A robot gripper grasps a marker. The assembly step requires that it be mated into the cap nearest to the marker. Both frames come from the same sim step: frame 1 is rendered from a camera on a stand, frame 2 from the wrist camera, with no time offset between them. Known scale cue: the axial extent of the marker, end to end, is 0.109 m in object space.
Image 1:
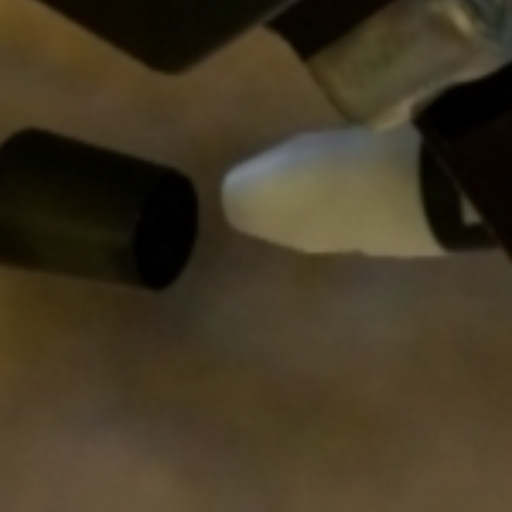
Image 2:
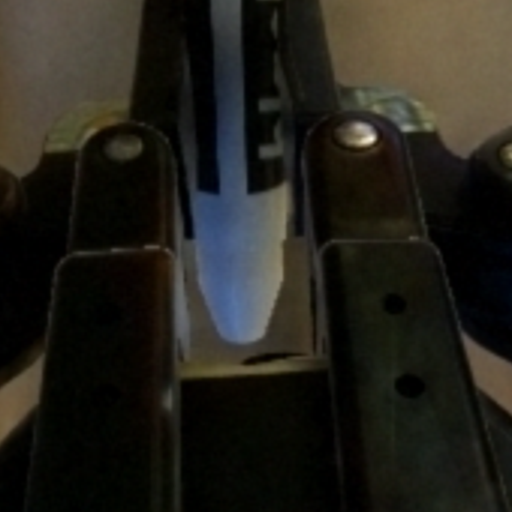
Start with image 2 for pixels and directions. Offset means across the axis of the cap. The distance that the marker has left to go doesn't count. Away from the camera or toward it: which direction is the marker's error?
Toward the camera.
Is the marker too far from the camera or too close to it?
Too close to the camera, by 2.3 mm.
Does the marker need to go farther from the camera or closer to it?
Farther from the camera, by 2.3 mm.
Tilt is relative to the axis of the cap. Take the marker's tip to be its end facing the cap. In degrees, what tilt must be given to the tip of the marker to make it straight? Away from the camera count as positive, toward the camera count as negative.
-15°
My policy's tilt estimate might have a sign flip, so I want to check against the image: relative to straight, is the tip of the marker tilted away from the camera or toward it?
The tip is tilted away from the camera.
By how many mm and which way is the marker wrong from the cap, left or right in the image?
7.2 mm left
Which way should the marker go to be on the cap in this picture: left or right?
right
